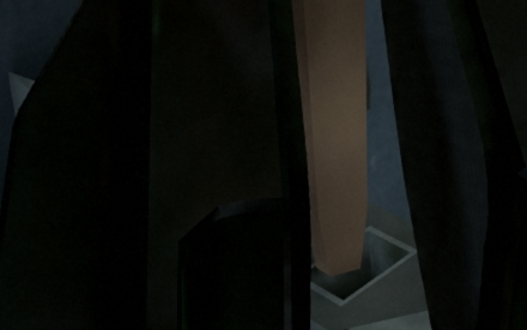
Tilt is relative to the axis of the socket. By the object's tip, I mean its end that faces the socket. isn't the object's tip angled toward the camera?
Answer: yes
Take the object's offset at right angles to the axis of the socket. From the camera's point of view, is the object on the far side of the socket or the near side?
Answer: The near side
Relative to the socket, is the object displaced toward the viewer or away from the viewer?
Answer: Toward the viewer
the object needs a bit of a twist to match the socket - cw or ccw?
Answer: ccw
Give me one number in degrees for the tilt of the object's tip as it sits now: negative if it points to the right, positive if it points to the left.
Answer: +2°
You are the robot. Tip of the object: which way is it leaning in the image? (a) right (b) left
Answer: b
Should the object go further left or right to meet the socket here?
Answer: right
